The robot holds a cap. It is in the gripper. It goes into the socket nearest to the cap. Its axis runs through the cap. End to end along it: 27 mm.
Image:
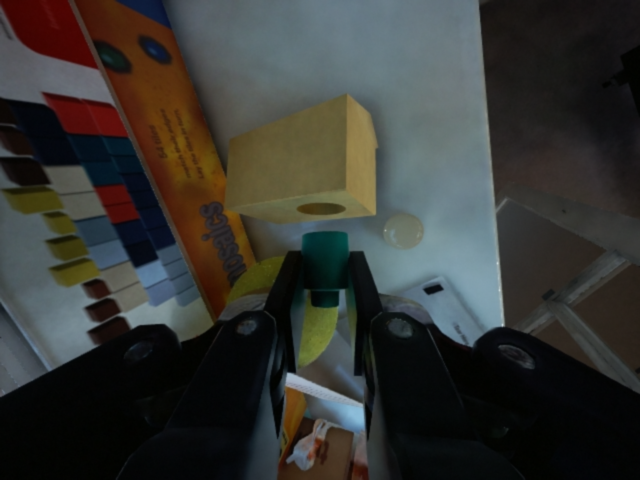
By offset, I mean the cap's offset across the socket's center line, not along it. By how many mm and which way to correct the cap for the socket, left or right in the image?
1.8 mm left
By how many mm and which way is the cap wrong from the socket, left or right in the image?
1.8 mm right
